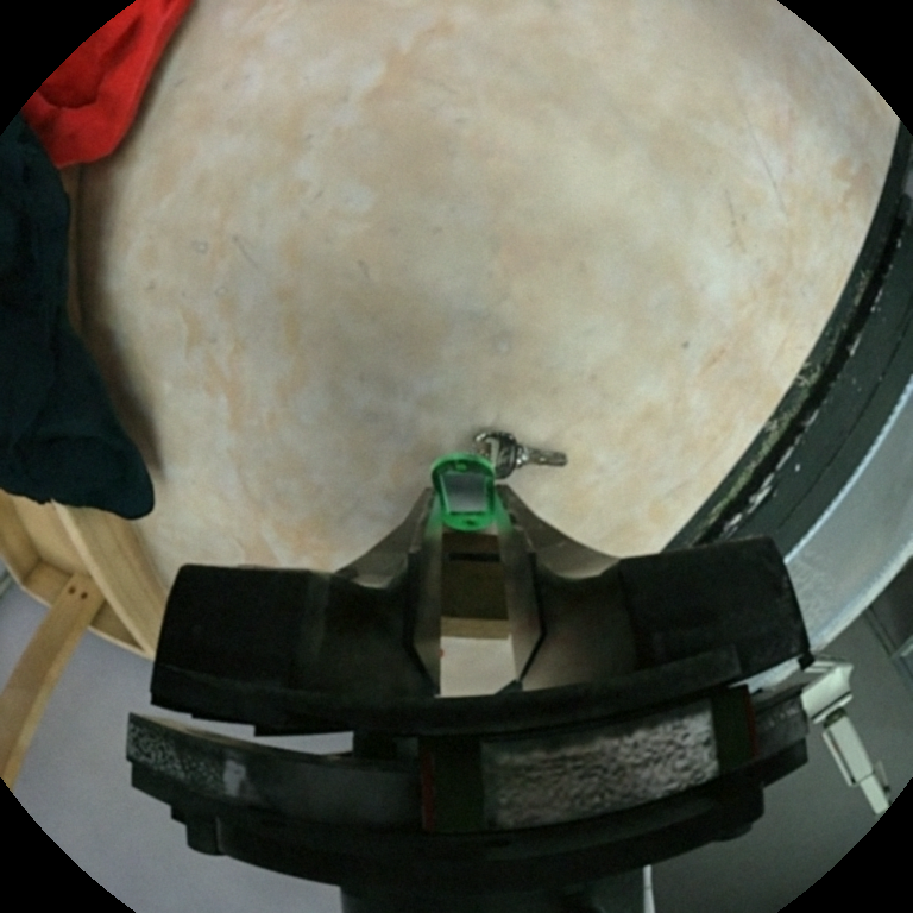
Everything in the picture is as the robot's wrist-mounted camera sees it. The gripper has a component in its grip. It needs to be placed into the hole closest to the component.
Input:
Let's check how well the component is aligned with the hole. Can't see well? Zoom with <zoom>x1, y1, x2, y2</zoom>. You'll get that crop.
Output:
<zoom>390, 450, 550, 610</zoom>
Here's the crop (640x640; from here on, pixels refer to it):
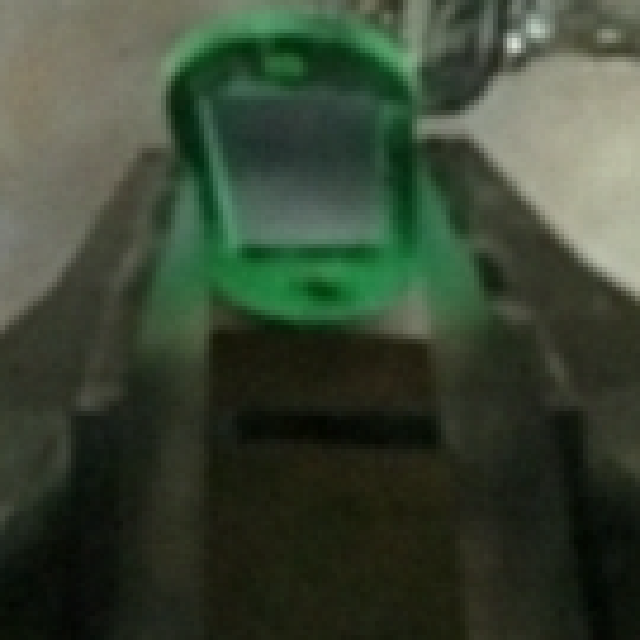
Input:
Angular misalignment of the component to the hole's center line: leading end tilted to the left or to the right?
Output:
right
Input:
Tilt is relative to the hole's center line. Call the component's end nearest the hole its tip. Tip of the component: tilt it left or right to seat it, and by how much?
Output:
Left by 2°
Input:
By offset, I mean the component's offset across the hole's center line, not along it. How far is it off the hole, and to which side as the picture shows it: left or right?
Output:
0.9 mm to the left
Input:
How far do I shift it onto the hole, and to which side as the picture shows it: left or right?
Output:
0.9 mm to the right
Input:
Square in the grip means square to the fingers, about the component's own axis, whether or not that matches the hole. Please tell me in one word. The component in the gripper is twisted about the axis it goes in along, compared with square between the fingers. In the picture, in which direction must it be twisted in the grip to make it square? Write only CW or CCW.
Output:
CCW
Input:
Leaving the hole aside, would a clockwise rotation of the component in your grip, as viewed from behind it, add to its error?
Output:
Yes
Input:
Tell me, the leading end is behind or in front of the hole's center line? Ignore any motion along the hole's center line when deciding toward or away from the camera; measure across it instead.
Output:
behind
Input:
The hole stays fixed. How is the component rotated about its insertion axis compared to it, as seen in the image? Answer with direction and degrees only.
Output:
counterclockwise 2 degrees
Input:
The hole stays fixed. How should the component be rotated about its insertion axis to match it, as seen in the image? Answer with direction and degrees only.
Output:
clockwise 2 degrees
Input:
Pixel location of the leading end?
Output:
(319, 310)
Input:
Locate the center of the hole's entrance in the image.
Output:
(336, 428)
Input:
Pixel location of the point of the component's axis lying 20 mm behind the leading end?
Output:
(305, 211)
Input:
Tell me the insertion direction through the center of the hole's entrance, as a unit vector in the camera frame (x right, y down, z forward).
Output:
[0.07, 0.64, 0.77]
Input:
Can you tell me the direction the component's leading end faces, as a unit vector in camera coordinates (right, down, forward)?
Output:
[0.10, 0.63, 0.77]
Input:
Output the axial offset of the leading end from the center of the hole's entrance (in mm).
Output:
11.7
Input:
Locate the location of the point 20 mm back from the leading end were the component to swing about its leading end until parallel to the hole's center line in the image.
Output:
(311, 209)
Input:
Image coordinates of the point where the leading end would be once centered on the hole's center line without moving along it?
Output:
(333, 382)
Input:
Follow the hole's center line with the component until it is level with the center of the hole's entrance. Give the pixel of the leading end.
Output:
(323, 359)
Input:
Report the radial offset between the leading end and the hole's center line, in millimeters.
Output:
8.7
